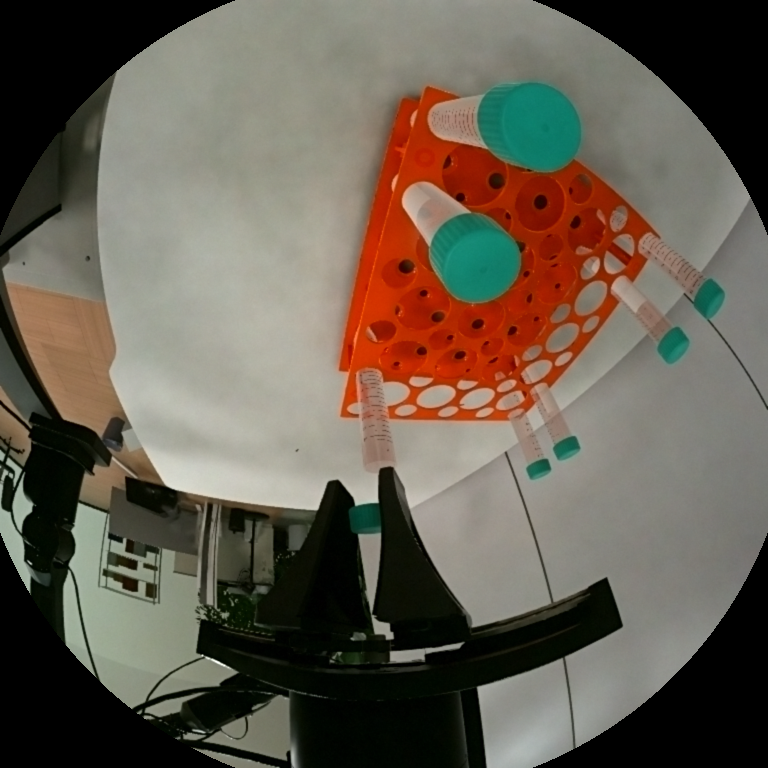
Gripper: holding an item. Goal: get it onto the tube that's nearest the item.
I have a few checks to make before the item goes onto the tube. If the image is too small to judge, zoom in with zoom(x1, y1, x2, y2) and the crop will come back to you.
zoom(310, 440, 430, 560)
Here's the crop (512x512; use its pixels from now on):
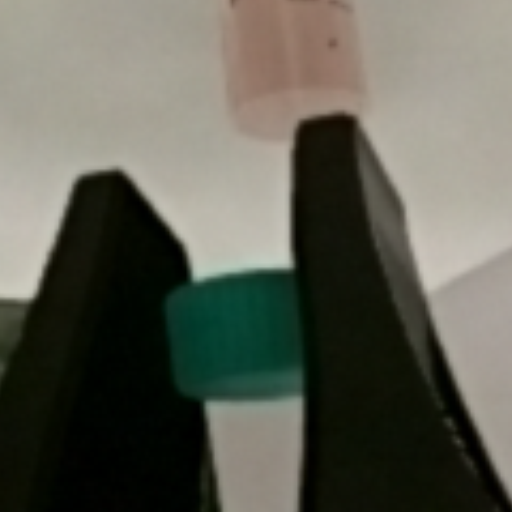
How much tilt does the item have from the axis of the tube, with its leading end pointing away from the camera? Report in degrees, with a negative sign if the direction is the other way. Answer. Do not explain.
1
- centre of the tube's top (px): (300, 117)
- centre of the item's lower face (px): (259, 295)
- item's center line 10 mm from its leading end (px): (269, 380)
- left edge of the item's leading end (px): (164, 303)
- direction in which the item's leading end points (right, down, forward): [-0.12, -0.76, 0.64]
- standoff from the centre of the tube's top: 21 mm
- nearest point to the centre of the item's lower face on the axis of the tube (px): (321, 290)
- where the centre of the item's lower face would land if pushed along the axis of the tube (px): (242, 121)
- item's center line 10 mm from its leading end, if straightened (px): (269, 381)
